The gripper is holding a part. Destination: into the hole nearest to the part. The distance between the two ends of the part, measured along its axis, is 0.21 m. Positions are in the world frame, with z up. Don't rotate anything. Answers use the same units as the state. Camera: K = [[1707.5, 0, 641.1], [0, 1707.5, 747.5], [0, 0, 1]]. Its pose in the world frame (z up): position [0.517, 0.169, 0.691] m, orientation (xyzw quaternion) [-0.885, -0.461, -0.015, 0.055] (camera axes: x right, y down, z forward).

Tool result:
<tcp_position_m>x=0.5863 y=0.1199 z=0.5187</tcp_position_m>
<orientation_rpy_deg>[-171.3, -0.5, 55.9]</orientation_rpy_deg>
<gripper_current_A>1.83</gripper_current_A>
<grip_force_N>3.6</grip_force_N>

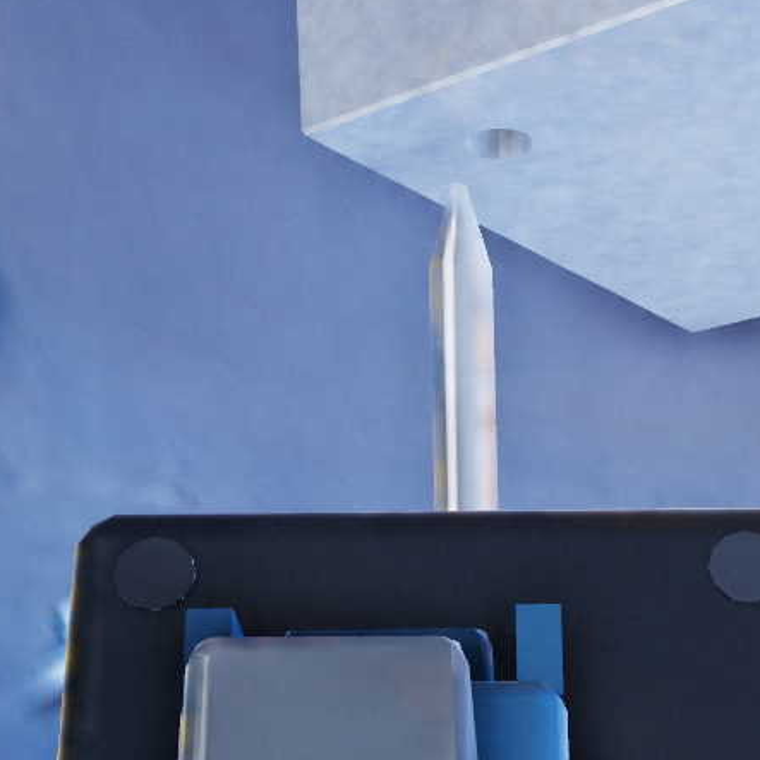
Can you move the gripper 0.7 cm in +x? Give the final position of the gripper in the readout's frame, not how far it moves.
x=0.5933 y=0.1199 z=0.5187
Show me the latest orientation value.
[-171.3, -0.5, 55.9]
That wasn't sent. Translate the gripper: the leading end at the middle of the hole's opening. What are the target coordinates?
x=0.5838 y=0.1263 z=0.5153
